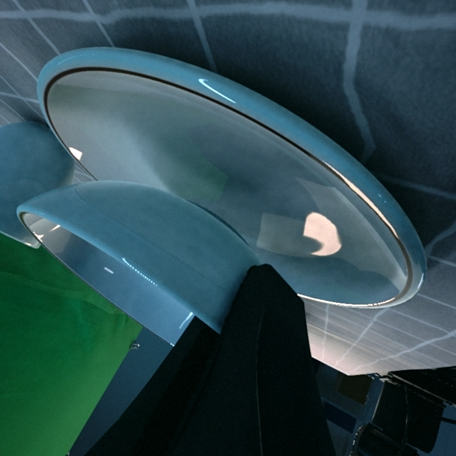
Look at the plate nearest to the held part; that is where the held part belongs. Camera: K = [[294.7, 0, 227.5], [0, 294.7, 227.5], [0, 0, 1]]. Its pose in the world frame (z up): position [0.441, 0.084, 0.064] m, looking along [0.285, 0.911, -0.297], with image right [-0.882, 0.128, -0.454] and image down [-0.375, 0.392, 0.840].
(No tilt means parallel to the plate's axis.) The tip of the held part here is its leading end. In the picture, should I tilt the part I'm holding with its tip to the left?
Yes
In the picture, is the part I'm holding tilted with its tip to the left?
No
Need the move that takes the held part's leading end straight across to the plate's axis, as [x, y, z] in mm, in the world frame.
[-0.1, 0.3, 0.0]
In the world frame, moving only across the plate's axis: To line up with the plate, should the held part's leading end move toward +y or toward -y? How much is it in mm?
+y, 0.3 mm
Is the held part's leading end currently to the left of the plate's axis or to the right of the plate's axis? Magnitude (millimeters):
left, 0.2 mm
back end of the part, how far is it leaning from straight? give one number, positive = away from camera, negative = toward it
-10°
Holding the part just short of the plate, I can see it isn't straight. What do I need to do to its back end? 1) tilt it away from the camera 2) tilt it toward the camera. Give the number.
1
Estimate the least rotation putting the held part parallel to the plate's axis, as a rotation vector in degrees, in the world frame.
[-12, -3, 0]
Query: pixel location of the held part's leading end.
(205, 238)
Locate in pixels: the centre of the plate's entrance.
(214, 223)
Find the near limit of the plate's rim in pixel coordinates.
(267, 130)
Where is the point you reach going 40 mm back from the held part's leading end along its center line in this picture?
(155, 307)
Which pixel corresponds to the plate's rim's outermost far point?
(199, 251)
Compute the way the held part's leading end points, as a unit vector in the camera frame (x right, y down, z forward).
[0.51, -0.72, 0.47]
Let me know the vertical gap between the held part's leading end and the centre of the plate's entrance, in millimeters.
9.2 mm
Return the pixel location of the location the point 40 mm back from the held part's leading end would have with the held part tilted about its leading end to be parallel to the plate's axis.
(163, 313)
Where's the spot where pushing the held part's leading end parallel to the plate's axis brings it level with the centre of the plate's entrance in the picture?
(214, 223)
